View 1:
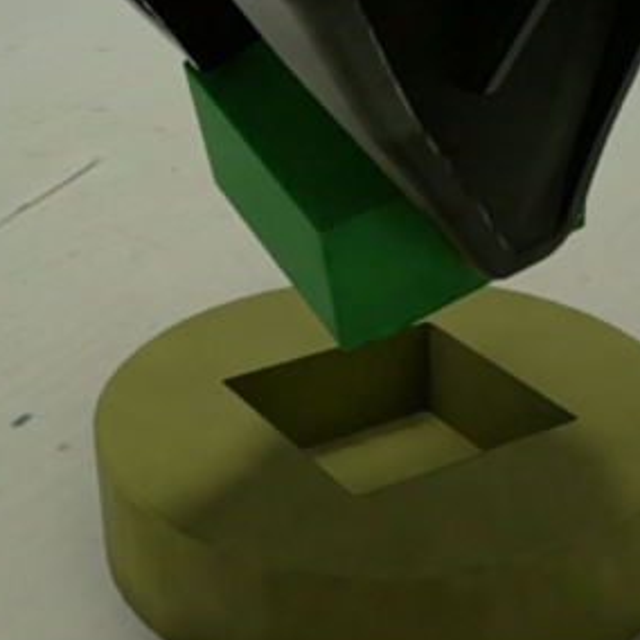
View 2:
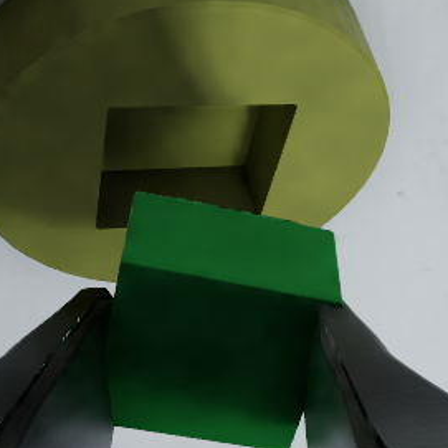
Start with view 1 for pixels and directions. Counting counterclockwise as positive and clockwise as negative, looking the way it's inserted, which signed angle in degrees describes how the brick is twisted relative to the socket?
-4°

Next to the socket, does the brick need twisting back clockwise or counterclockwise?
counterclockwise

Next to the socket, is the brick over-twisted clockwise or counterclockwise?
clockwise

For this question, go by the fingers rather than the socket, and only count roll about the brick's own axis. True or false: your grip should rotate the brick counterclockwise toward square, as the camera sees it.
True

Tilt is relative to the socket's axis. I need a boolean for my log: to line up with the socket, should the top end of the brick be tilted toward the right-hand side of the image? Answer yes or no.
yes

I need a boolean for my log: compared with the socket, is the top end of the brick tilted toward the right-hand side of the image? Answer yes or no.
no

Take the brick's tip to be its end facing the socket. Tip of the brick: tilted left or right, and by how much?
Right by 6°

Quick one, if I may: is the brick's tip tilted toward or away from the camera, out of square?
Away

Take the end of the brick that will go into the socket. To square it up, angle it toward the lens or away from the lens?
Toward the lens
